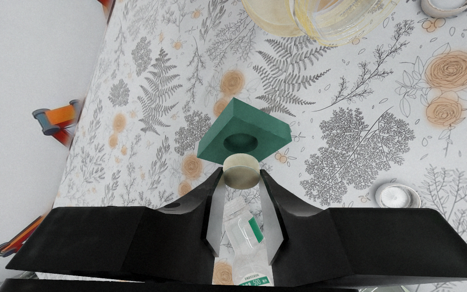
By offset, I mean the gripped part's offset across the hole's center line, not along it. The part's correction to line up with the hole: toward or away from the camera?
Toward
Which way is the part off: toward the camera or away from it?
Away from the camera, 4.2 mm.
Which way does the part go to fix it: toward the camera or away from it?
Toward the camera, 4.2 mm.
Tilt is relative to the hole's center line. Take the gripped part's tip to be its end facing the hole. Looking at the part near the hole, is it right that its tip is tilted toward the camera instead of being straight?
No
